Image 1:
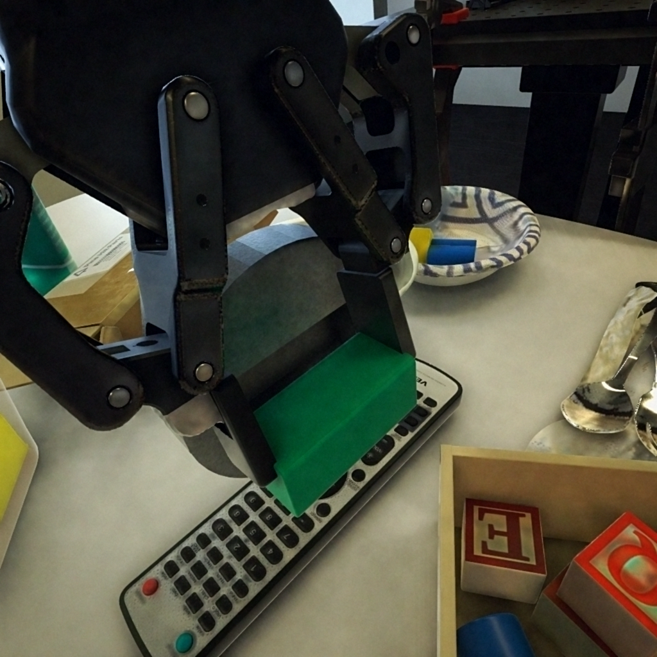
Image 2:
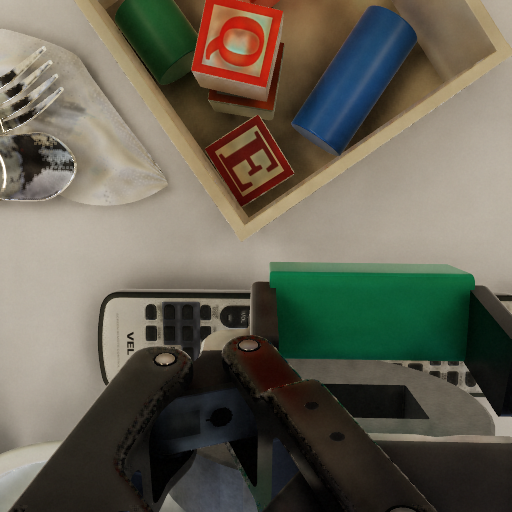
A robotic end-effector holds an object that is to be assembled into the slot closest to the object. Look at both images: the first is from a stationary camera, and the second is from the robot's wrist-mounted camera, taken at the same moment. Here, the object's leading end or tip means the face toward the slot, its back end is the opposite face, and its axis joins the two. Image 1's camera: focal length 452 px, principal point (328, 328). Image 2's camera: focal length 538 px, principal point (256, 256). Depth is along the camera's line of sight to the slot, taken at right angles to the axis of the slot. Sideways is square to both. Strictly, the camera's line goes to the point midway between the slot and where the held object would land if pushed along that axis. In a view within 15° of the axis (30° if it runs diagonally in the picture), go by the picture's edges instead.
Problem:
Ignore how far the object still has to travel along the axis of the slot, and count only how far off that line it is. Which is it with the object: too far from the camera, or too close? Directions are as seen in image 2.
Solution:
Too close to the camera, 2.6 mm.

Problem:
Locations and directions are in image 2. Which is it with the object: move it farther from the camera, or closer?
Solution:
Move it farther from the camera, 2.6 mm.

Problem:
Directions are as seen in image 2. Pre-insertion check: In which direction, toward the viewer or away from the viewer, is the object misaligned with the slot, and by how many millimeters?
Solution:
Toward the viewer, 2.6 mm

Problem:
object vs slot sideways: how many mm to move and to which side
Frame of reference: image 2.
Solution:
12.8 mm, left
